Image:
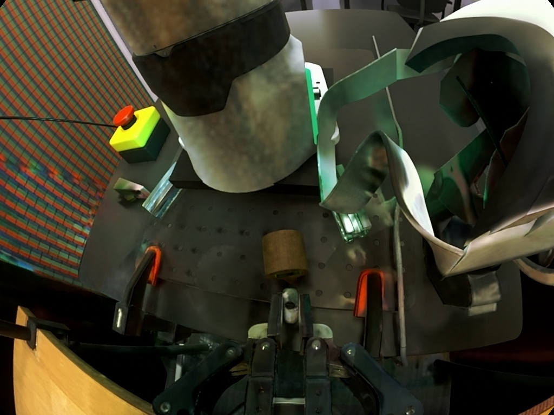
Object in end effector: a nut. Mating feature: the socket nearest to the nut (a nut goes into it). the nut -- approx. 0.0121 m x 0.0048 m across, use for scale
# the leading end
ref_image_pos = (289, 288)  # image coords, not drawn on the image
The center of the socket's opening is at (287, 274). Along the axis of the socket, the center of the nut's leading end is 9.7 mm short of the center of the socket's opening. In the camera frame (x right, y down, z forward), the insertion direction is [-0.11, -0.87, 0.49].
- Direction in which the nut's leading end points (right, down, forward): [-0.01, -0.89, 0.45]

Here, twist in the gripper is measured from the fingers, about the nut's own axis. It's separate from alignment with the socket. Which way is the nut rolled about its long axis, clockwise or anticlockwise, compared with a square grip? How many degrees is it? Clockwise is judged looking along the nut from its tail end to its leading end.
Unclear from this view: probably between 7° clockwise and 22° anticlockwise. A closer look or another angle would help.

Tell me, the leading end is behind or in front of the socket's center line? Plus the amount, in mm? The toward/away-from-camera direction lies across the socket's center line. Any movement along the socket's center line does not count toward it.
Hard to tell from this view: probably between 8.0 mm in front and 7.0 mm behind. I'd look again from closer, or from another side.

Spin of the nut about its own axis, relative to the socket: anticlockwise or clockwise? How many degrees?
Hard to tell from this view: probably between 26° clockwise and 3° anticlockwise. A closer look or another angle would help.
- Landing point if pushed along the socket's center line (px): (288, 275)

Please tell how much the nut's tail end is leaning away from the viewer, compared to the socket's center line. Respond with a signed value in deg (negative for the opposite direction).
+2
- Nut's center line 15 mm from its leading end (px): (290, 308)
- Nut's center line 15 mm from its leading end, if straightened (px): (292, 308)

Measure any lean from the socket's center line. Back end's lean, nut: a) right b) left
b

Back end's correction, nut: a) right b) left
a
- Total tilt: 6°
